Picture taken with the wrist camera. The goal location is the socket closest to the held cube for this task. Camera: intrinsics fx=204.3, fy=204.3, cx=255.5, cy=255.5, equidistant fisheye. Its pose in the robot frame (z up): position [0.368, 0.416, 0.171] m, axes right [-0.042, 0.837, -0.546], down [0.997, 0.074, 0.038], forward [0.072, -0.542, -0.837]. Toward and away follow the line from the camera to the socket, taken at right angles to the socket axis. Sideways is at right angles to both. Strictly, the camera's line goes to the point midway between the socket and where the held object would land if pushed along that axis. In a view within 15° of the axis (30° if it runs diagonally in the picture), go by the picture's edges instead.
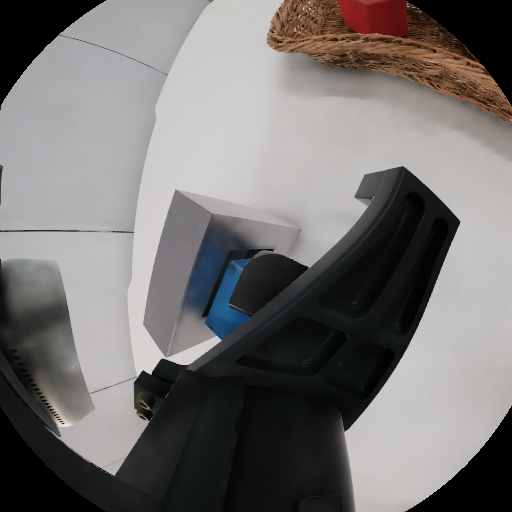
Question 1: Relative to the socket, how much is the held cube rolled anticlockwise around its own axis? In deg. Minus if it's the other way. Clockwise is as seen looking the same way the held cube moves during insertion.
0
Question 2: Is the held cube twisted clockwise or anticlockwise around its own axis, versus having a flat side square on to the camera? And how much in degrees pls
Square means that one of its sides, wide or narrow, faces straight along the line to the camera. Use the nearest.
32 degrees anticlockwise
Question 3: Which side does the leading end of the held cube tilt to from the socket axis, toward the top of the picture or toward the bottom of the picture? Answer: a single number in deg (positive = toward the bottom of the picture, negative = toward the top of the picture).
1
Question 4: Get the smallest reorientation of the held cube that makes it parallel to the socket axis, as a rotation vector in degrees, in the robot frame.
[0, 0, -1]
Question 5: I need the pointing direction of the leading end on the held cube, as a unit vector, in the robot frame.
[-0.44, -0.90, 0.00]
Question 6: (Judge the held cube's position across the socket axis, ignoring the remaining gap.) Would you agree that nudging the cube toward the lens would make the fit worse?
No
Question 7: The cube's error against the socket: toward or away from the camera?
Away
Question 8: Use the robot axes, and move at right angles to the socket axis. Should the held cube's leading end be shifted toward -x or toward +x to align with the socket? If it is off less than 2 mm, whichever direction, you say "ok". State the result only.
-x
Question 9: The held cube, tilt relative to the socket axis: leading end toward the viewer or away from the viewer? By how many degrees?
0 degrees
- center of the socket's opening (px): x=240, y=281
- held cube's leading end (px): x=240, y=287
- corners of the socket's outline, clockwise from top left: x=229, y=249, x=274, y=248, x=247, y=301, x=201, y=317
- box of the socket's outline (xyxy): [201, 248, 274, 317]
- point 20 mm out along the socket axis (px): x=261, y=299
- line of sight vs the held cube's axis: 65 degrees
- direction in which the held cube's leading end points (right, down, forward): [-0.73, -0.51, 0.46]
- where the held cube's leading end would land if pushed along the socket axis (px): x=238, y=286
